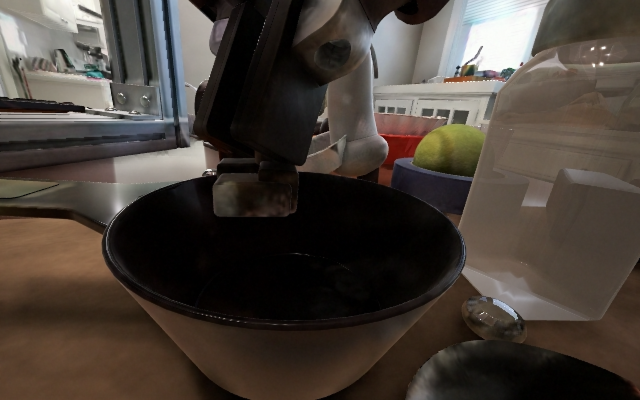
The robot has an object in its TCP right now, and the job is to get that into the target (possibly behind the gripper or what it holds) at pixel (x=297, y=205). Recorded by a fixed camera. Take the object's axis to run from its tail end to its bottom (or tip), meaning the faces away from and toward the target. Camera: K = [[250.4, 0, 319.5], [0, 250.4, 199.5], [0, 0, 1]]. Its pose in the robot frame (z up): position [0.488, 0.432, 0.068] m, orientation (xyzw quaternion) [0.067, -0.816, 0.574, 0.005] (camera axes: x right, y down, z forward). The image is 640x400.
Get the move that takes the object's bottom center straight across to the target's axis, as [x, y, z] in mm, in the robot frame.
[-15.4, 5.3, 0.0]
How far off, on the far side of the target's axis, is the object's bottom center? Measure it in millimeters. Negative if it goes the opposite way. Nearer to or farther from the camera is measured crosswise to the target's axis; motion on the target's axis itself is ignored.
9.1
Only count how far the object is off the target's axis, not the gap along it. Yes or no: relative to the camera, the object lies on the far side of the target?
Yes
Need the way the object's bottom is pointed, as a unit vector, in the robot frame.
[0.01, 0.00, -1.00]
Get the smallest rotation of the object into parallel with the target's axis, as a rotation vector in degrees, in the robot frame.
[0, 1, 0]
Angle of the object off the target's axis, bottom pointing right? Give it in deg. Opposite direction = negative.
-1
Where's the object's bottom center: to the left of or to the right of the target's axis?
left
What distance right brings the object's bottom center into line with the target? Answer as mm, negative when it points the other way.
13.5
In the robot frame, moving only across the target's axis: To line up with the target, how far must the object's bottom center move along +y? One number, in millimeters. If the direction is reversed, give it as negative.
5.3
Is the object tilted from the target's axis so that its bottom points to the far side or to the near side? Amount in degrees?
0°
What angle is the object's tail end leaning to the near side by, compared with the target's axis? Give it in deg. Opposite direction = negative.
0
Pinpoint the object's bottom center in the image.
(254, 193)
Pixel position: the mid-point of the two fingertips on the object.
(250, 149)
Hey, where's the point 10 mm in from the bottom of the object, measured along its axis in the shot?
(254, 162)
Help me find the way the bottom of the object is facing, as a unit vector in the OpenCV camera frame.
[-0.10, 0.93, 0.34]
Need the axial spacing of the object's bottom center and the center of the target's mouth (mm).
0.6 mm
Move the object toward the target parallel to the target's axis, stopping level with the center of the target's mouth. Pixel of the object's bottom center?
(254, 194)
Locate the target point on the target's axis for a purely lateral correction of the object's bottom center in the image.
(297, 204)
